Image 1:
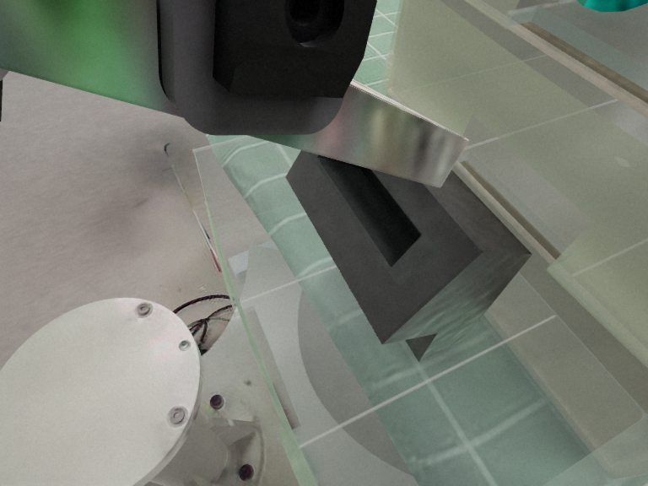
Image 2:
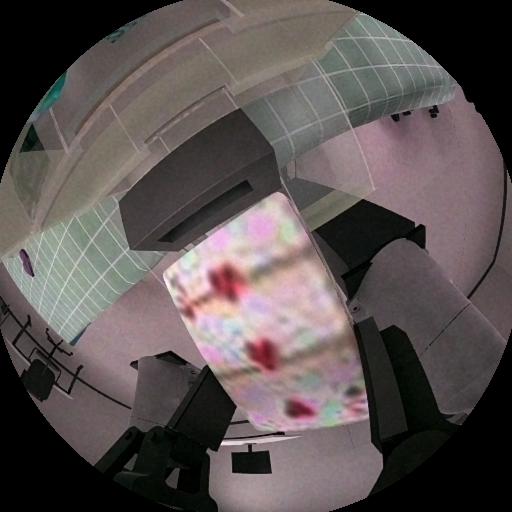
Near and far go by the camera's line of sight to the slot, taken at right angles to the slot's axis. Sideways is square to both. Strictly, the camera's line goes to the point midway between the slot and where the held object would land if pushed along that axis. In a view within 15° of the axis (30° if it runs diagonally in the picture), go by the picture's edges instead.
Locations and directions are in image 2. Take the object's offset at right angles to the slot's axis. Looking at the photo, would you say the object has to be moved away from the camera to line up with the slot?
Yes
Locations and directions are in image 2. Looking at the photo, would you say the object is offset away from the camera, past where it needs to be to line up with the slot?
No
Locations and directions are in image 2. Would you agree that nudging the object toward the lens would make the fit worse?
Yes
